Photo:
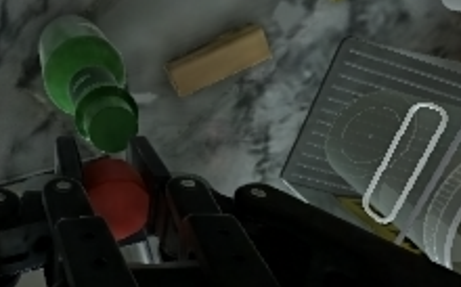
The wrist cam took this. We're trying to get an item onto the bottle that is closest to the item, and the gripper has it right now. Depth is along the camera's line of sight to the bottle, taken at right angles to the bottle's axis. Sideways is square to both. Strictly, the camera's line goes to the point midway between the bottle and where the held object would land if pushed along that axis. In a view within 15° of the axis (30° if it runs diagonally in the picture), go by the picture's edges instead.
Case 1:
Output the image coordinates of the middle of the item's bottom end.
[107, 187]
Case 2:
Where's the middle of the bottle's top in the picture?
[113, 130]
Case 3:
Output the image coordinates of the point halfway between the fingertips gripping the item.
[98, 157]
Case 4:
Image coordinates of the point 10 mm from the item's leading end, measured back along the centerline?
[113, 203]
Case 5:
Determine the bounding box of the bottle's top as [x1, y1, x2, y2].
[88, 106, 138, 153]
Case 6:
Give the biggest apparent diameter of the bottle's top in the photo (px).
51 px
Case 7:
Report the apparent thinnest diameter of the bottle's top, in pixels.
46 px
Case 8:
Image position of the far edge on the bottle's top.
[122, 151]
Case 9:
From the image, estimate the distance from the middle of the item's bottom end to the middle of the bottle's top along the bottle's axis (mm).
27.6 mm
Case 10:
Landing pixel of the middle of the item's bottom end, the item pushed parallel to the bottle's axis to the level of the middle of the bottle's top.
[95, 153]
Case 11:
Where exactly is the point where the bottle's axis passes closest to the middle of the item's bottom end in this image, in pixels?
[128, 161]
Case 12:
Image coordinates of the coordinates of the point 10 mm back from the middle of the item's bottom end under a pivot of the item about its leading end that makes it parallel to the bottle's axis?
[113, 203]
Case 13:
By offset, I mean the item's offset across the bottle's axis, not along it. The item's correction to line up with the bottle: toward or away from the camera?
Toward
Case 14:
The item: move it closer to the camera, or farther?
Closer
